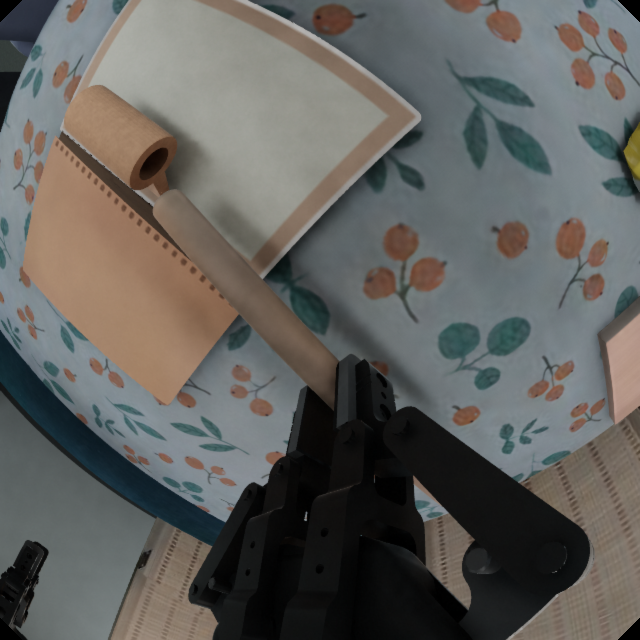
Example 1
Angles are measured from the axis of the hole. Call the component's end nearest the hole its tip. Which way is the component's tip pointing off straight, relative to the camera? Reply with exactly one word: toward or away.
away
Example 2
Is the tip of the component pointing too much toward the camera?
No
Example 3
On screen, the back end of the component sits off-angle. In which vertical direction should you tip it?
Up
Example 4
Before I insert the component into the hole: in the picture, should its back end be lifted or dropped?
Lifted
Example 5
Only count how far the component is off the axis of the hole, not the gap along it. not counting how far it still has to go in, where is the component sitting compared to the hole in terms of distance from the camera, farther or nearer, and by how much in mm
nearer, 4.5 mm
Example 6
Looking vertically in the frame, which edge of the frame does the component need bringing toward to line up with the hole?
The top edge
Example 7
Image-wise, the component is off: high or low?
Low
